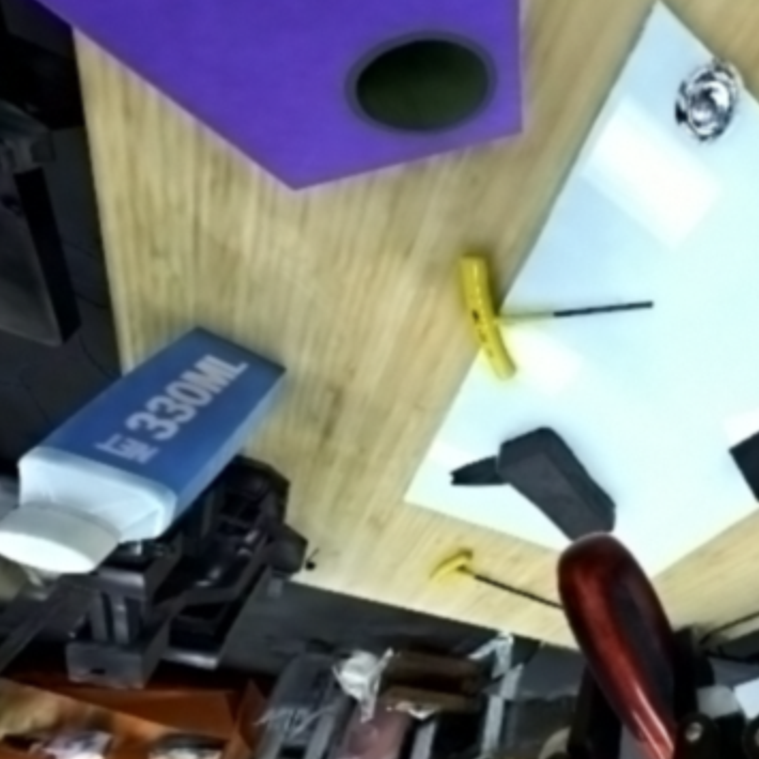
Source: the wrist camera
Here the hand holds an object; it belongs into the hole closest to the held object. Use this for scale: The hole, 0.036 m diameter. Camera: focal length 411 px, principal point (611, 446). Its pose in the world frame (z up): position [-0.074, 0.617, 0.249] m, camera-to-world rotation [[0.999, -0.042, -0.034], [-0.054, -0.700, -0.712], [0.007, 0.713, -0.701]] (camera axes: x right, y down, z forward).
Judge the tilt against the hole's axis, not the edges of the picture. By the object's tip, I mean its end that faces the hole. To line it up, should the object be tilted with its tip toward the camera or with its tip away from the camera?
Tilt it 10° with its tip toward the camera.
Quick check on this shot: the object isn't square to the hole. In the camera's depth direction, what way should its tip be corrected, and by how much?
Toward the camera, 10°
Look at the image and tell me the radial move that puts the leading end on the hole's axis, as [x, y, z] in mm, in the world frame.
[2.6, 0.2, -1.0]
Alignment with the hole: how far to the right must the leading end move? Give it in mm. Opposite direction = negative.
2.8
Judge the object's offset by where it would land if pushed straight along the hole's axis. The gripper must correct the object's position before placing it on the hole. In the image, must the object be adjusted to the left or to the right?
To the right
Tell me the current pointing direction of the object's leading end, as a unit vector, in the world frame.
[-0.37, 0.71, -0.59]
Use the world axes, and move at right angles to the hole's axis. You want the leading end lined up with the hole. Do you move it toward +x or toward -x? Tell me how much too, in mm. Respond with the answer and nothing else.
+x, 2.6 mm
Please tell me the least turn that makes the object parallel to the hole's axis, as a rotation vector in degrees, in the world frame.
[8, -2, -7]
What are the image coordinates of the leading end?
(580, 540)
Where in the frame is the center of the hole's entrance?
(426, 91)
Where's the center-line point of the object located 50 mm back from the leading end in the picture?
(638, 660)
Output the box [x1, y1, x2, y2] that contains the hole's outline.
[356, 39, 488, 130]
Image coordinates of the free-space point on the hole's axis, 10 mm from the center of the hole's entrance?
(441, 131)
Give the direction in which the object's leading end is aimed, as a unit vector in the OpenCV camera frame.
[-0.42, -0.91, -0.08]
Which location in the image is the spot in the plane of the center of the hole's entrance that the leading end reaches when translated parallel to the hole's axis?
(416, 93)
